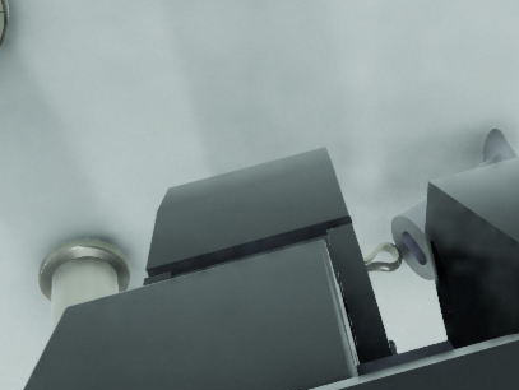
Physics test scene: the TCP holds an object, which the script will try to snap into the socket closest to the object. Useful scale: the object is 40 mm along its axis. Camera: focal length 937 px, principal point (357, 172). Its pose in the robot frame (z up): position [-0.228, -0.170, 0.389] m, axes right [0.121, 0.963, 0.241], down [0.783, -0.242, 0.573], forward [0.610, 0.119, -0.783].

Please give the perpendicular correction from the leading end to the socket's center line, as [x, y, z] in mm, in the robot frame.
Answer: [-4.4, 1.9, 4.6]

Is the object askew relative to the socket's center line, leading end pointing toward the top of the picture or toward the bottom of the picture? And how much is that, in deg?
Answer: Down, 10°

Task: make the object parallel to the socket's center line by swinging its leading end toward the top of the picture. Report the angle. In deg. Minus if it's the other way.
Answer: 10

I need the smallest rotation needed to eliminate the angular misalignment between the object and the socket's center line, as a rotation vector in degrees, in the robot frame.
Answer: [-8, 3, 7]

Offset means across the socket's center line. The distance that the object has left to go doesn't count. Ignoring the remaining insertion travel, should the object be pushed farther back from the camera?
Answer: No.

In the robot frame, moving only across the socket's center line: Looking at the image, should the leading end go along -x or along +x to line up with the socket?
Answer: -x
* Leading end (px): (400, 252)
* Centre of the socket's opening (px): (414, 248)
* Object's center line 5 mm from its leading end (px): (379, 259)
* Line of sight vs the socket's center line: 65°

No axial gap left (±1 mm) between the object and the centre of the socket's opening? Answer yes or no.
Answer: Yes
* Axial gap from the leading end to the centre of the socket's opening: 0 mm
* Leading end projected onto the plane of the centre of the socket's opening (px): (400, 251)
